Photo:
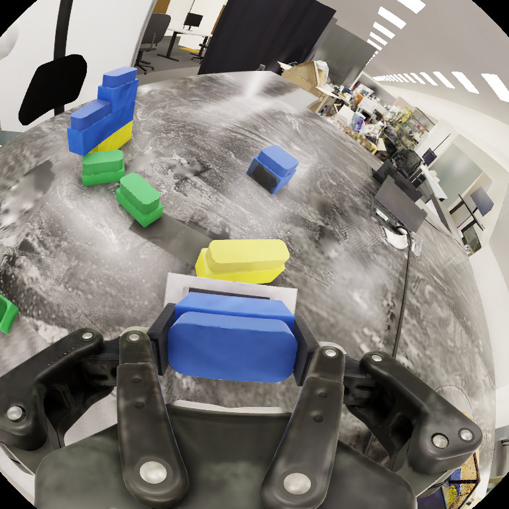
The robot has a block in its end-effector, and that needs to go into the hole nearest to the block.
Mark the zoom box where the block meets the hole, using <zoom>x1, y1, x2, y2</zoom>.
<zoom>160, 210, 360, 410</zoom>
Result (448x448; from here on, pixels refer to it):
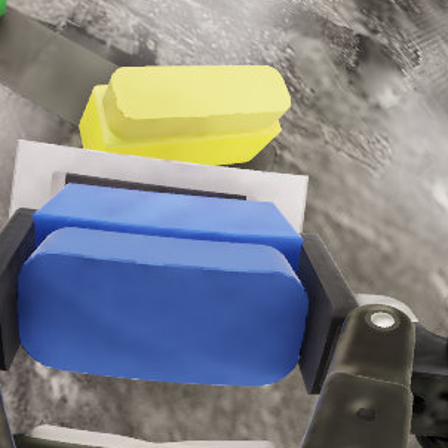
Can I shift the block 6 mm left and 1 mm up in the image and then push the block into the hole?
No. Tilt the block's back end 9.0° up in the image, pivoting on its leading end. Then make that move, and guide it straight in.
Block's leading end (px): (166, 243)
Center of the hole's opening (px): (147, 237)
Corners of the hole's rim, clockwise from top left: (52, 170), (256, 196), (243, 299), (41, 272)
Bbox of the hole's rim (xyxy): [41, 170, 256, 299]
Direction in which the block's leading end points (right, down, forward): [-0.06, -0.03, 1.00]
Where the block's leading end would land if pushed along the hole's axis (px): (166, 240)
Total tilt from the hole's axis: 9.0°
